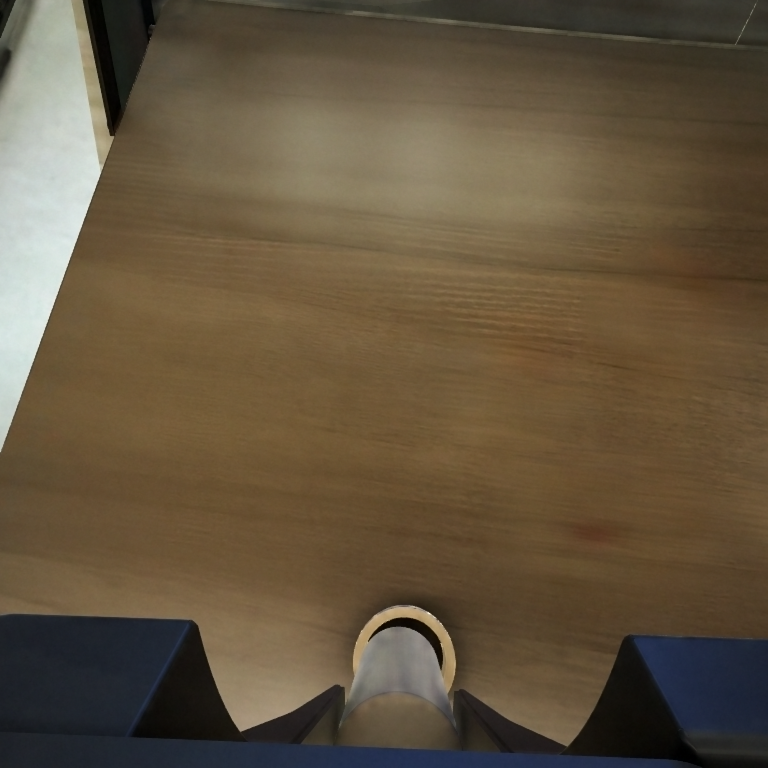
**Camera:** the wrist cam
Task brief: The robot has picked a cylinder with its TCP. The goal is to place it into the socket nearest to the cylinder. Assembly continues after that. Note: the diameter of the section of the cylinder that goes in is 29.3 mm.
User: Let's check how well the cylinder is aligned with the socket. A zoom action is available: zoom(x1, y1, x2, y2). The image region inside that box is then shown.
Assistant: zoom(300, 548, 520, 768)
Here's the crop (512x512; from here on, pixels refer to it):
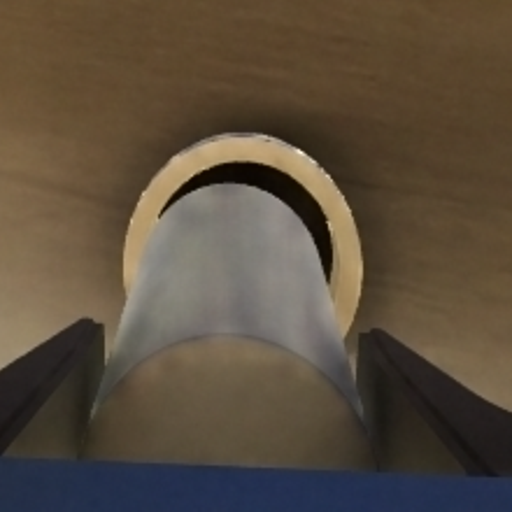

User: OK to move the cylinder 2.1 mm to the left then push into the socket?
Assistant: No. That move goes the wrong way. Swing the cylinder's tail end 4° toward the top of the picture, pivoting on its leading end. Shift the cylinder 2.1 mm to the right. Then push it straight in.

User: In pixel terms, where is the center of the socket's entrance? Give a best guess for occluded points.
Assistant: (242, 264)

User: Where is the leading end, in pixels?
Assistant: (230, 281)

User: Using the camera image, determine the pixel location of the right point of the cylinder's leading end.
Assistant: (322, 281)

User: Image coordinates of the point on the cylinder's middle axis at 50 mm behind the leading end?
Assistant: (230, 381)

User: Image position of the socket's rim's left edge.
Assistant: (145, 264)

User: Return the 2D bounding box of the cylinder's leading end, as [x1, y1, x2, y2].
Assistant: [138, 182, 322, 383]

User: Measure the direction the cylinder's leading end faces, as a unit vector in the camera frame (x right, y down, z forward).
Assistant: [0.03, 0.25, 0.97]

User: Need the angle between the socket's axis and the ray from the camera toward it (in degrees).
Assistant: 8°

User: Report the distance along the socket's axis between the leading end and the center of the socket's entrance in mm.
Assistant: Unclear from nearly end-on: about 0 to 19 mm. A look from the side would help.

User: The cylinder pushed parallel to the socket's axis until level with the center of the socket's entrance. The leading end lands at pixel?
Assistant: (230, 267)

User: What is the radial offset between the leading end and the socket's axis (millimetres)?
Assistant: 2.1 mm
